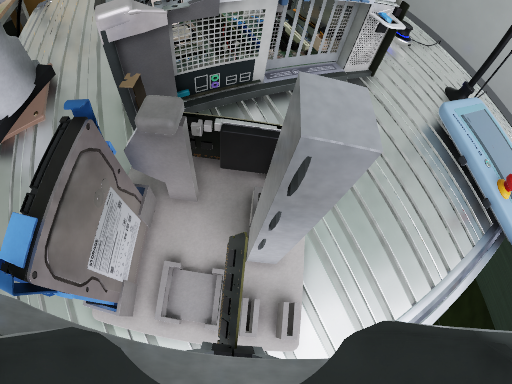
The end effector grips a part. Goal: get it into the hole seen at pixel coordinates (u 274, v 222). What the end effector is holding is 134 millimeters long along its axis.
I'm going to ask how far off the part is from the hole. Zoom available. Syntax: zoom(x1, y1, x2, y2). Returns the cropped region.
zoom(120, 154, 350, 384)
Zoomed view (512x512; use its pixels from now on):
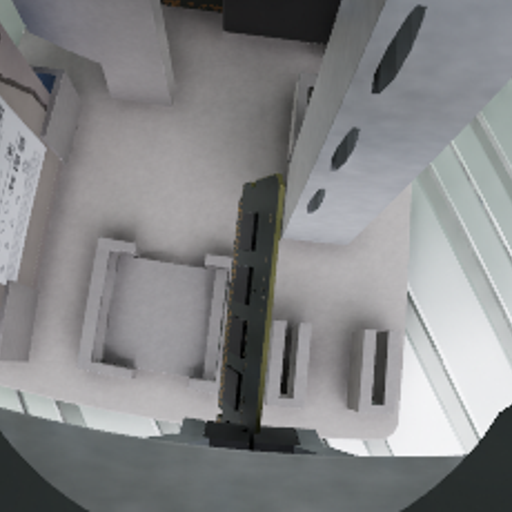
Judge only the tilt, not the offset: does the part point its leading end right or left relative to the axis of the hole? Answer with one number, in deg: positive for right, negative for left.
0
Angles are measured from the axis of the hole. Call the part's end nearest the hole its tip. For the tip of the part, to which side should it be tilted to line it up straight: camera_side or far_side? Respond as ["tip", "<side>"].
["tip", "far_side"]
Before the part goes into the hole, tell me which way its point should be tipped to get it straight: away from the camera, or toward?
Away
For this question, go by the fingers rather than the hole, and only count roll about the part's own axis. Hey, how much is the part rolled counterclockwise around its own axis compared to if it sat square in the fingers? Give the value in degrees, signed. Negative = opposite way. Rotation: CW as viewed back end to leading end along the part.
-16
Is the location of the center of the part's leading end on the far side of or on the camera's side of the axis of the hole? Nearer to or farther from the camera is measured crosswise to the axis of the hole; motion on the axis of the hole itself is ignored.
camera's side
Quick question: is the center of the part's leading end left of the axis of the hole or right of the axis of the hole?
left
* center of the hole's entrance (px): (343, 151)
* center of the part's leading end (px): (261, 179)
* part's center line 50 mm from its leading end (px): (240, 382)
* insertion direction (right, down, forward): [0.09, -0.89, 0.45]
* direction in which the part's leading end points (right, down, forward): [0.10, -0.95, 0.30]
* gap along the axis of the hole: 11.3 mm
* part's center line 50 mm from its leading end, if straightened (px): (238, 386)
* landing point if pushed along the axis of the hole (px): (267, 136)
